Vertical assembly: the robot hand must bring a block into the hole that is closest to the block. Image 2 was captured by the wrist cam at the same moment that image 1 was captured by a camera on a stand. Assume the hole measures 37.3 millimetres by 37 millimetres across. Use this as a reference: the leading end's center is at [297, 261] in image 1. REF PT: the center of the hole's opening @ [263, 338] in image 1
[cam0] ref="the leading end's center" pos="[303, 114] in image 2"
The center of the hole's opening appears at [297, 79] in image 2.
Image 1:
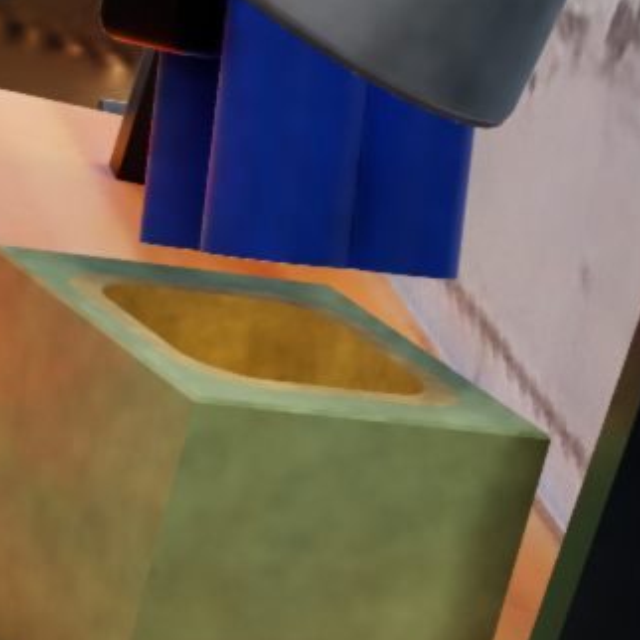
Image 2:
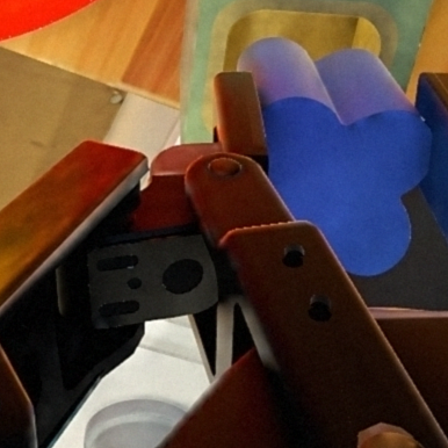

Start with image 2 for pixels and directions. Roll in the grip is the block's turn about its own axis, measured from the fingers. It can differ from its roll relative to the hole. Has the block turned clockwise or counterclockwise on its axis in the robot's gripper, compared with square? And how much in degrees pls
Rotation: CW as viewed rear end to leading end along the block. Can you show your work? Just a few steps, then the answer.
Across its leading end, its midline runs from [229, 103] to [377, 124]
Square in the fingers, that would run from [228, 114] to [378, 114]
So it's rolled about 9° clockwise
Answer: clockwise, 9°
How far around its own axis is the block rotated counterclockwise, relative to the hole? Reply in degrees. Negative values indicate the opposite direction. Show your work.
Across its leading end, its midline runs from [229, 103] to [377, 124]
Matched to the hole, that would run from [229, 108] to [377, 120]
So it's rolled about 4° clockwise
Answer: -4
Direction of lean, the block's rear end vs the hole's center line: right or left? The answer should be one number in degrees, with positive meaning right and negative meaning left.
3
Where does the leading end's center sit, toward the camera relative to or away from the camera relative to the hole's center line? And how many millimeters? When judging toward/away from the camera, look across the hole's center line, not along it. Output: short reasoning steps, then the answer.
Image 2: leading end at [303, 114], hole at [297, 79]
Image 1: leading end at [297, 261], hole at [263, 338]
Let g be the gap along the axis, d the offset away from image 2's camera, and s the offset to the right in image 2
s ≈ -0.2 mm
In image 2 it looks 8.4 mm out along the axis: 0.56 g + 0.83 d = 8.4
In image 1 it looks 10.9 mm out along the axis: 0.97 g - 0.15 d + 0.19 s = 10.9
Solving: g = 11.6 mm, d = 2.3 mm
Answer: away, 2.3 mm
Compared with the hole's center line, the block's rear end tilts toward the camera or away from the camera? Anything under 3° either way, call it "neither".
toward
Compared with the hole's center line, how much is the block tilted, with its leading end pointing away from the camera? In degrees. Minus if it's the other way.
14
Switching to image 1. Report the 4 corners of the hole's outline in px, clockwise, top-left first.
[79, 277], [314, 305], [450, 400], [208, 373]
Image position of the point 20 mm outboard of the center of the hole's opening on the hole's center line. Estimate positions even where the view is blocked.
[302, 194]
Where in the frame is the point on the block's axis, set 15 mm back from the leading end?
[310, 147]
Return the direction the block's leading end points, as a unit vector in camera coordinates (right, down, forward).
[-0.11, 0.99, 0.04]
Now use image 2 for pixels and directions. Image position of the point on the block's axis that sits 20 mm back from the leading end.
[316, 148]
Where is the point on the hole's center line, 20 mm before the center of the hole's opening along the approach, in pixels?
[307, 128]
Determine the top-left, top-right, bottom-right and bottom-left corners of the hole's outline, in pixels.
[231, 6], [388, 18], [356, 144], [213, 134]
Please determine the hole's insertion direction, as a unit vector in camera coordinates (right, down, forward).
[-0.02, -0.56, 0.83]
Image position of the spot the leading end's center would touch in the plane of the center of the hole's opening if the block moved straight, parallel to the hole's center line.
[298, 86]
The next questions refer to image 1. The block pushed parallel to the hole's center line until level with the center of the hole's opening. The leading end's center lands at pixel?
[275, 344]
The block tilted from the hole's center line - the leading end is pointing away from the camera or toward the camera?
toward
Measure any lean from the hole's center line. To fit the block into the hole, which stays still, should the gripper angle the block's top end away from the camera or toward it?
Angle the top end 11 degrees toward the camera.
